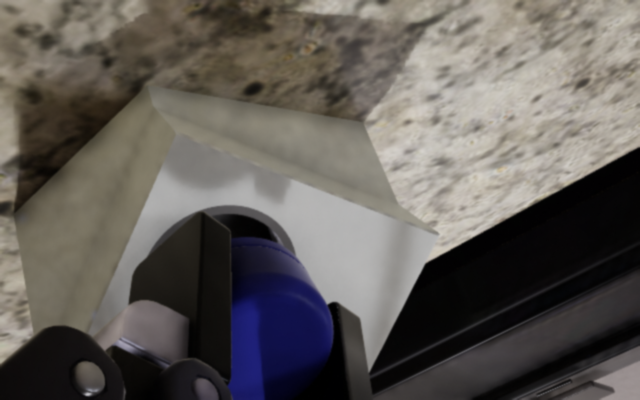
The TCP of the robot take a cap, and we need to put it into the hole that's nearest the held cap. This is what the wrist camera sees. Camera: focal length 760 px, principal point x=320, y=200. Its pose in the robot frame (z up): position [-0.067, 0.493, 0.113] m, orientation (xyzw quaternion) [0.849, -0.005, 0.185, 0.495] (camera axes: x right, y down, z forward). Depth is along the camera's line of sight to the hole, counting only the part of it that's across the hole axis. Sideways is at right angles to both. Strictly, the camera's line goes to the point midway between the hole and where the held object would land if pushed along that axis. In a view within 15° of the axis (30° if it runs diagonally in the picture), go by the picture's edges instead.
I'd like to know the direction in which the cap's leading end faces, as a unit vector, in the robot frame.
[0.05, -0.59, -0.81]

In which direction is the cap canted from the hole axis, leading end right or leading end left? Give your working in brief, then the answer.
Leading end at x=238, y=303
10 mm back along its center line: x=250, y=329
If it were straight, that would be at x=253, y=327
The difference has a component of 4.4 px left
At about 5.23 px/mm, that's 4.4 / 5.23 = 0.8 mm
Its tail end leans asin(0.8 / 10) = 5° that way, so its leading end points right
Answer: right

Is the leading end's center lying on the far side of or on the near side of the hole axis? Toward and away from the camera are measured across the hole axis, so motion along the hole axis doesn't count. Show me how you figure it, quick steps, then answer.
Leading end at x=238, y=303, hole at x=221, y=281
Gap along the axis ≈ 14.9 mm
Pushed straight in, it lands at x=218, y=273
Its miss has a component of 7.9 px to the near side
Scale that way ≈ 3.89 px/mm
Offset = 7.9 / 3.89 = 2.0 mm
Answer: near side

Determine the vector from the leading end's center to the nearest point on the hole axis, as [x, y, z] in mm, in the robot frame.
[0.4, -1.6, 1.2]

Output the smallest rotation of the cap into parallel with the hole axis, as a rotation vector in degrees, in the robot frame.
[-2, 3, -3]

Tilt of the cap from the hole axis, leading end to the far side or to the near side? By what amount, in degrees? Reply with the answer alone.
near side, 1°

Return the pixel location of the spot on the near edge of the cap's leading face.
x=202, y=248

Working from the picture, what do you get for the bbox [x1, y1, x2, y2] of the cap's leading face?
[162, 236, 310, 367]

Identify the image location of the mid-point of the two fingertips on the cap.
x=251, y=292

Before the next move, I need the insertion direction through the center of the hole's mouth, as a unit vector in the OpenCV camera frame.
[-0.39, -0.33, 0.86]

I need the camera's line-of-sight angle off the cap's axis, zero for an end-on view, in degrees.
33°

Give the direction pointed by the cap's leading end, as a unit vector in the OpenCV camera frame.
[-0.32, -0.39, 0.87]

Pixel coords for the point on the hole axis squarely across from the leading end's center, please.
x=241, y=311

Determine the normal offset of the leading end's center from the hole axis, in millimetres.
2.1 mm
